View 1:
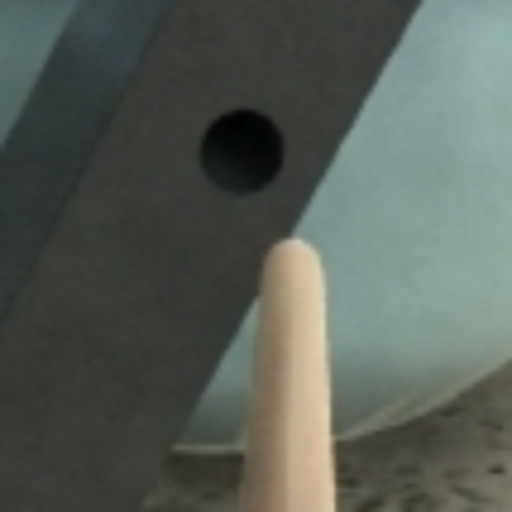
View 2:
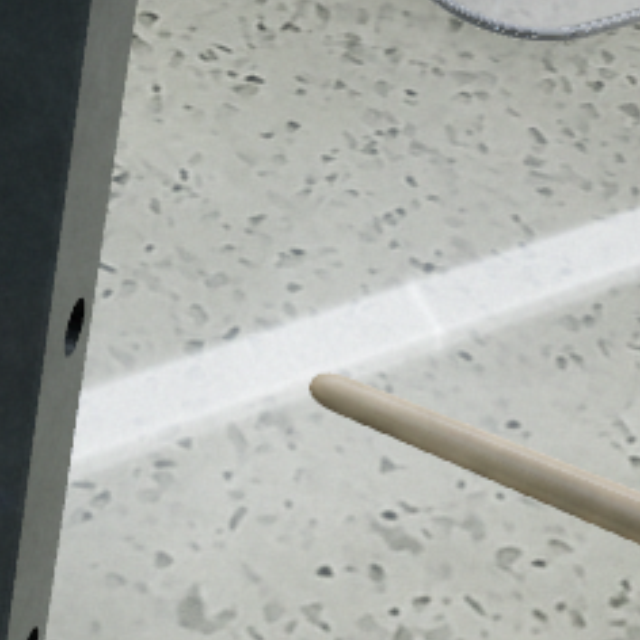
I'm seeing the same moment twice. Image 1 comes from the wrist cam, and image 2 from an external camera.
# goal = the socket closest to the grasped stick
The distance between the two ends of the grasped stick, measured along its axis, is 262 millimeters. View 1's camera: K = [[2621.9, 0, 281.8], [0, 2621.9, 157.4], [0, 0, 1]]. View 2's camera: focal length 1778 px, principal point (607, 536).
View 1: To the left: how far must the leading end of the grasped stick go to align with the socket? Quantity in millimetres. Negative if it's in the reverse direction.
+0.6
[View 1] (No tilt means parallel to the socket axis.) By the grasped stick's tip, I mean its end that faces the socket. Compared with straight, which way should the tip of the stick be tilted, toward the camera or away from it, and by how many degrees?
Toward the camera, 3°
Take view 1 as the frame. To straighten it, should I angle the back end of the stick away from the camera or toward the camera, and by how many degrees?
Away from the camera, 3 degrees
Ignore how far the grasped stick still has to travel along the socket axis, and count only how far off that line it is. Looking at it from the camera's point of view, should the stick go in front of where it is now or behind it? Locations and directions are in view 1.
behind
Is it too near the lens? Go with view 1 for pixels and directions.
Yes
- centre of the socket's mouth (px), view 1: (242, 152)
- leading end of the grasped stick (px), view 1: (292, 257)
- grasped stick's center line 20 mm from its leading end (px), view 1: (289, 393)
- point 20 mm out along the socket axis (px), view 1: (282, 258)
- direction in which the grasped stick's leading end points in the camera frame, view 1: [0.01, -0.33, 0.94]
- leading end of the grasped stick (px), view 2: (311, 382)
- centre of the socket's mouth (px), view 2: (74, 327)
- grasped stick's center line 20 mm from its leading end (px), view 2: (499, 460)
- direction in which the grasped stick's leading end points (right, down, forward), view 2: [-0.92, -0.38, 0.00]
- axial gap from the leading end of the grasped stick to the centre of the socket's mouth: 23.6 mm
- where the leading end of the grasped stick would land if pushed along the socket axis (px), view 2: (74, 317)
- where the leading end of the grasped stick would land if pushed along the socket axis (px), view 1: (243, 131)
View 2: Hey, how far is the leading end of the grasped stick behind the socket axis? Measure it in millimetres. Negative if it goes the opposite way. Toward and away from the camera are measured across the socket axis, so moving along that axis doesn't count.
-1.2
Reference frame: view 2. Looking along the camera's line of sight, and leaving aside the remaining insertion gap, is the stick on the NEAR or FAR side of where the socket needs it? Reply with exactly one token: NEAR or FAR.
NEAR
